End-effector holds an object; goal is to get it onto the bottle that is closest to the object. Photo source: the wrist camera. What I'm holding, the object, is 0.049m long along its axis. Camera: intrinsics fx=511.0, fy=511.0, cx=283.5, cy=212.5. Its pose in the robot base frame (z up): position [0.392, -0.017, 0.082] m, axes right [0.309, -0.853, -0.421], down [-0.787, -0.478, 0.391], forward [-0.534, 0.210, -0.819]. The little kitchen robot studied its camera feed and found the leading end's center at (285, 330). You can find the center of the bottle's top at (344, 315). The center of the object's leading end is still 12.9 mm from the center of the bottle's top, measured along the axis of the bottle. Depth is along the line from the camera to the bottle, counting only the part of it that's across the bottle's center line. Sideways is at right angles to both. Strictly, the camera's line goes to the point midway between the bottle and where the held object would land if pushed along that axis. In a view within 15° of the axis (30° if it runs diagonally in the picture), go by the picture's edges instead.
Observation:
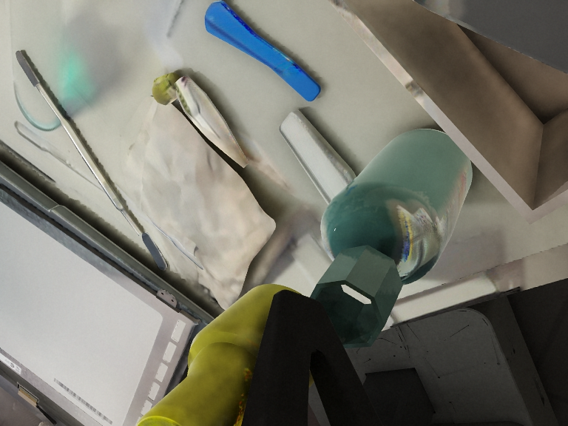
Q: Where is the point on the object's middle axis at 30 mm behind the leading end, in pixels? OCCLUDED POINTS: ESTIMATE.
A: (222, 394)
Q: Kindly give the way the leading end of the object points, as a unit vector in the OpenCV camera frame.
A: [0.48, -0.29, 0.83]
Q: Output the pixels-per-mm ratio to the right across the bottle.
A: 3.6
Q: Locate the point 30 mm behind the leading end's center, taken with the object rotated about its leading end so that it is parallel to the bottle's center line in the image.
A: (229, 406)
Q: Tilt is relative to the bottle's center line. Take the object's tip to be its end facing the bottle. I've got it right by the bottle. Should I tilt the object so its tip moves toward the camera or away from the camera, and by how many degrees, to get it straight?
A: Tip toward the camera, 3°
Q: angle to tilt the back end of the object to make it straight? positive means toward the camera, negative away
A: -3°
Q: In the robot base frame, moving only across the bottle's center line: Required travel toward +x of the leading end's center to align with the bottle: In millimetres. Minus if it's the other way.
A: 4.4
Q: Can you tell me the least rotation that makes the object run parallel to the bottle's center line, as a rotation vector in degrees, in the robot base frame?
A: [5, -4, 0]
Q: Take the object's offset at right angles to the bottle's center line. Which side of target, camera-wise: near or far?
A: Far.
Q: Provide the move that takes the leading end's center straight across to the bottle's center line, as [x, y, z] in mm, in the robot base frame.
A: [4.4, -11.8, 0.0]
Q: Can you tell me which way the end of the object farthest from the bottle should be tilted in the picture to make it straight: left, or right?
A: Right
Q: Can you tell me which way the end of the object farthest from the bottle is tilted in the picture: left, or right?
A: Left
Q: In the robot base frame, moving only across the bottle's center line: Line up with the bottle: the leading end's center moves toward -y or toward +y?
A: -y
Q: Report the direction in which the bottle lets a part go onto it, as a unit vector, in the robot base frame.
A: [0.00, 0.00, -1.00]
